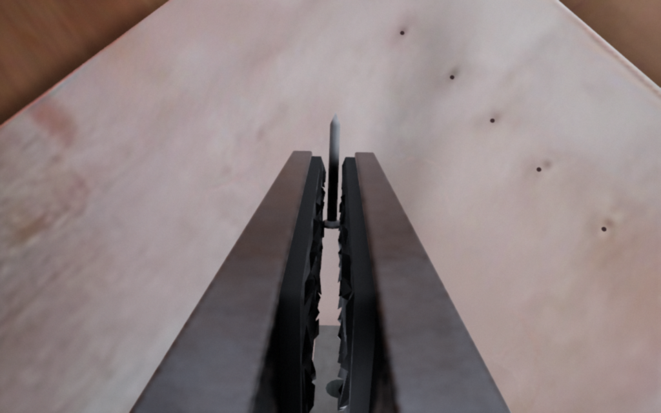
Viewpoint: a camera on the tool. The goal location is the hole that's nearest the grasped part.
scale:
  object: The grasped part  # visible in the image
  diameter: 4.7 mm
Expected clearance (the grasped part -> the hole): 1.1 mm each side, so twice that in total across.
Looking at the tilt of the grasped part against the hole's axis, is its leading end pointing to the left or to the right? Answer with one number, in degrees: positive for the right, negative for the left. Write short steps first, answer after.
Leading end at (331, 226)
20 mm back along its center line: (334, 132)
If it were straight, that would be at (333, 132)
The difference has a component of 1.6 px to the right
At about 4.88 px/mm, that's 1.6 / 4.88 = 0.3 mm
Its rear end leans asin(0.3 / 20) = 1° that way, so its leading end points to the left
So: -1
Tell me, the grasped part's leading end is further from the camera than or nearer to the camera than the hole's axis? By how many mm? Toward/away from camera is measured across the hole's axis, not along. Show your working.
Leading end at (331, 226), hole at (339, 388)
Gap along the axis ≈ 41.5 mm
Pushed straight in, it lands at (328, 392)
Its miss has a component of 4.2 px nearer to the camera
Scale that way ≈ 2.77 px/mm
Offset = 4.2 / 2.77 = 1.5 mm
So: nearer, 1.5 mm
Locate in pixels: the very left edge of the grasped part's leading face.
(320, 225)
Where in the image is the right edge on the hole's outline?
(353, 388)
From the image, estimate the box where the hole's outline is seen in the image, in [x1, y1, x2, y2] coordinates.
[325, 379, 353, 398]
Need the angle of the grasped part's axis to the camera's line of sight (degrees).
74 degrees
